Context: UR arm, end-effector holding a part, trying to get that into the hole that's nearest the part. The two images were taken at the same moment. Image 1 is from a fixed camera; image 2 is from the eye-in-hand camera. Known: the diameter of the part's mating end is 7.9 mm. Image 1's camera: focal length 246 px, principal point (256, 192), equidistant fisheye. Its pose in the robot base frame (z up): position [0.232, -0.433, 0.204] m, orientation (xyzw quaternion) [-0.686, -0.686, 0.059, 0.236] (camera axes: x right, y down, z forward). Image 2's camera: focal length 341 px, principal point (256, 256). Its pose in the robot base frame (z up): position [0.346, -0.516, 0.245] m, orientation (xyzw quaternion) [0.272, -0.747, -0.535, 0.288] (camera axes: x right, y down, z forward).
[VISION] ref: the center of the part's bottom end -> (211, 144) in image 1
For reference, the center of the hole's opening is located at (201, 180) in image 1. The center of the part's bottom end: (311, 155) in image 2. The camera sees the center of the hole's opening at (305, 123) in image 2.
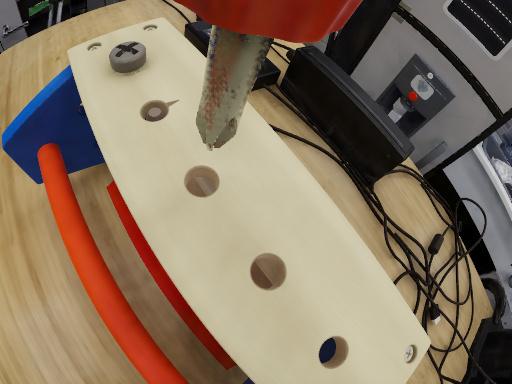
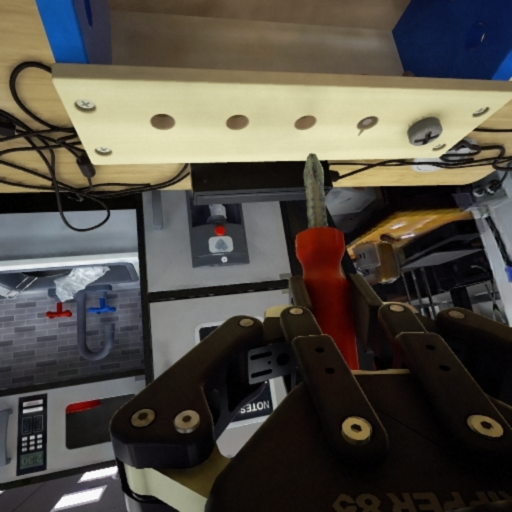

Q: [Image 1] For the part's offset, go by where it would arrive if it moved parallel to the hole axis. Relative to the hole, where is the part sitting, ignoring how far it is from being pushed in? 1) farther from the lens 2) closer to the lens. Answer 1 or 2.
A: 1

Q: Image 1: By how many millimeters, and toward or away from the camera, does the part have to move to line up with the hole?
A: 3.2 mm toward the camera.

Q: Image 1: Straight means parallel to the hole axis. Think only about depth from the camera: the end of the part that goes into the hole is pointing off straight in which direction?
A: Away from the camera

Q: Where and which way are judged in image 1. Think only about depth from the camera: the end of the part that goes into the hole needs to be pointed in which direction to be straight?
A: Toward the camera
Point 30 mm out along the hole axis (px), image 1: (207, 129)
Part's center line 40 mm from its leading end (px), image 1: (238, 45)
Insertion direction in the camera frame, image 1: [-0.24, 0.40, 0.88]
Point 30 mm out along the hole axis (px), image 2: (315, 168)
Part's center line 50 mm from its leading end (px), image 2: (318, 233)
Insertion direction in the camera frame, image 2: [-0.14, -0.95, 0.26]
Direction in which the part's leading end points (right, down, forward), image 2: [-0.01, -0.93, 0.37]
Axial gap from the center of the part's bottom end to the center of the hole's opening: 19.1 mm
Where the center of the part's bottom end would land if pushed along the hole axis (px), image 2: (305, 126)
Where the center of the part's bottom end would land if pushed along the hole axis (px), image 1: (207, 173)

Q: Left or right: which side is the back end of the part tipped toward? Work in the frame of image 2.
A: Left

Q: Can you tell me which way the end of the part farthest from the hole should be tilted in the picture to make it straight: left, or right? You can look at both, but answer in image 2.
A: Right
